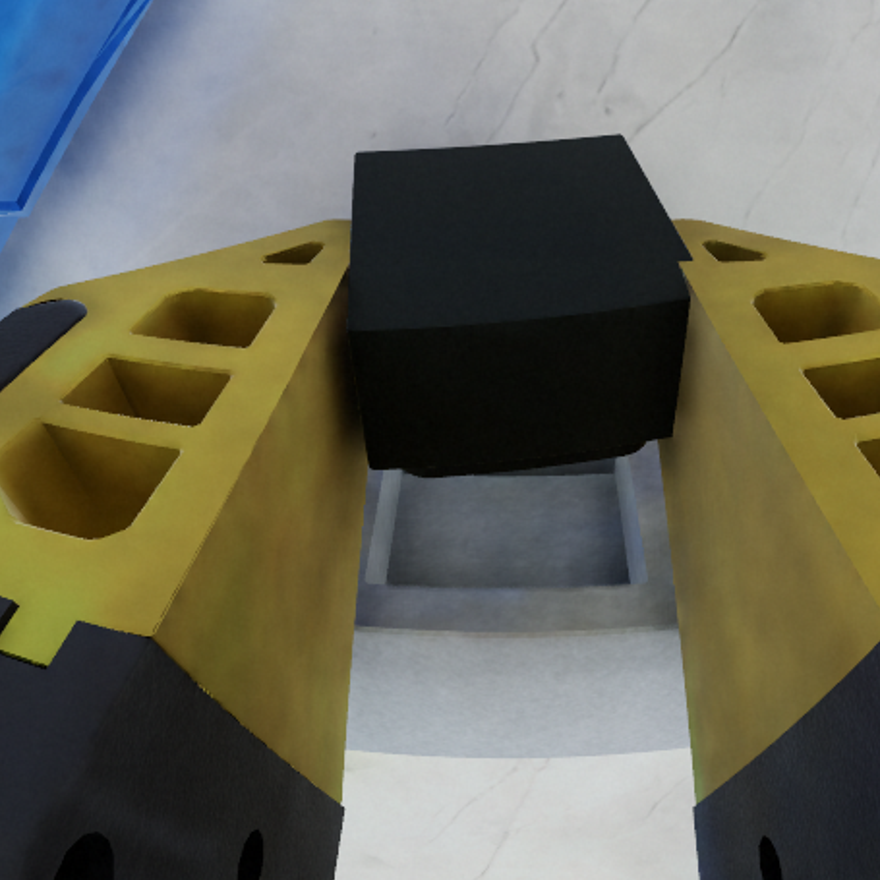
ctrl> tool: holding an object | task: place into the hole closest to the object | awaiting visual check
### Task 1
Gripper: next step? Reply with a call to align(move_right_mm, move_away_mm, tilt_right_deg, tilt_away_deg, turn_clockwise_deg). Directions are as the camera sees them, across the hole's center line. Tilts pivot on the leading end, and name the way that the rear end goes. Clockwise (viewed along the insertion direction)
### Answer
align(-0.7, 1.9, 0, 4, 8)
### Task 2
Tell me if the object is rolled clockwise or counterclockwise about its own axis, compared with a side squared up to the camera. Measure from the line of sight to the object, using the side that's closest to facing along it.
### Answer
Counterclockwise
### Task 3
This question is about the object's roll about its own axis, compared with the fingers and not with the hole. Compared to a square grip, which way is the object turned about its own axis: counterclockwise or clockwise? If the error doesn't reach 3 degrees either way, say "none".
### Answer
Counterclockwise
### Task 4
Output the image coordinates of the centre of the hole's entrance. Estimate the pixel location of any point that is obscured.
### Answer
(506, 492)
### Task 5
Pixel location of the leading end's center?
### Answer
(510, 386)
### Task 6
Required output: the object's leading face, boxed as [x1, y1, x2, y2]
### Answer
[391, 304, 655, 482]
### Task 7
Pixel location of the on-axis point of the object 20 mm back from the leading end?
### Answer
(509, 252)
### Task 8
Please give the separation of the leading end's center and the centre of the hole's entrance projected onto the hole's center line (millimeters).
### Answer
21 mm
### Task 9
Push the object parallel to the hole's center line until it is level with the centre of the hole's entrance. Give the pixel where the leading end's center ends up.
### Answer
(512, 502)
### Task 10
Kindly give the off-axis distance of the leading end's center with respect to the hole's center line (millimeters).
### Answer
2 mm
